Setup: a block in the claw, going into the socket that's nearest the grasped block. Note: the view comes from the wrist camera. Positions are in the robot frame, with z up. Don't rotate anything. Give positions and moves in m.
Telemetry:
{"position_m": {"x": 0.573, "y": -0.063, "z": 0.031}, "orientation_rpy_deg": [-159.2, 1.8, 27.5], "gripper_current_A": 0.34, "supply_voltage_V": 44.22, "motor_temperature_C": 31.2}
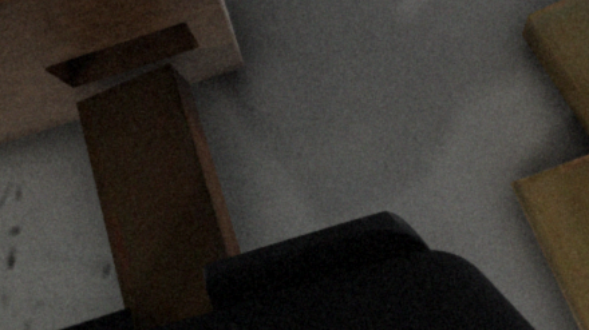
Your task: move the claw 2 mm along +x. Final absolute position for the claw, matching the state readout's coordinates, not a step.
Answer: {"x": 0.575, "y": -0.063, "z": 0.031}
